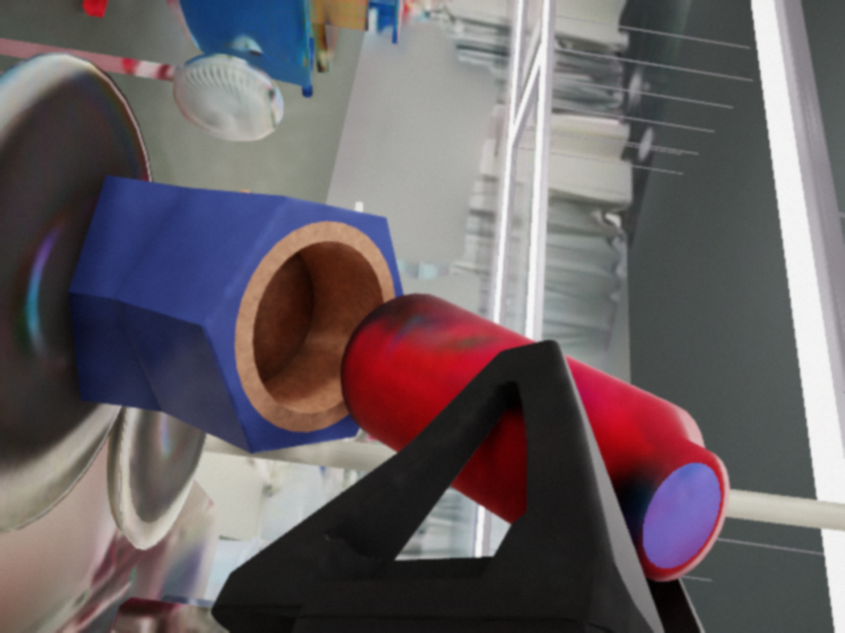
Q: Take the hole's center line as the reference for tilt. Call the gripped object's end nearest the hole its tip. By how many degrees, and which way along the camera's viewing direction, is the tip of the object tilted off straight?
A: 20° away from the camera

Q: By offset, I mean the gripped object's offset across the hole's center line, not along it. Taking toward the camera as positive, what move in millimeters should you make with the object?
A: 28.4 mm

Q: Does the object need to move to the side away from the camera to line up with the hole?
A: No

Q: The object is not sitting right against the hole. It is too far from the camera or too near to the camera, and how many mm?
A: Too far from the camera, by 28.4 mm.

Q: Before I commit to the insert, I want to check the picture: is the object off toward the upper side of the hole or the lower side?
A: It's off toward the lower side in the picture.

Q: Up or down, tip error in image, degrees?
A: Up 7°

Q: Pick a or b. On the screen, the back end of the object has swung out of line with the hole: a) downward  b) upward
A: a

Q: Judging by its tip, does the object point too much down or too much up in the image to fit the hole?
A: up
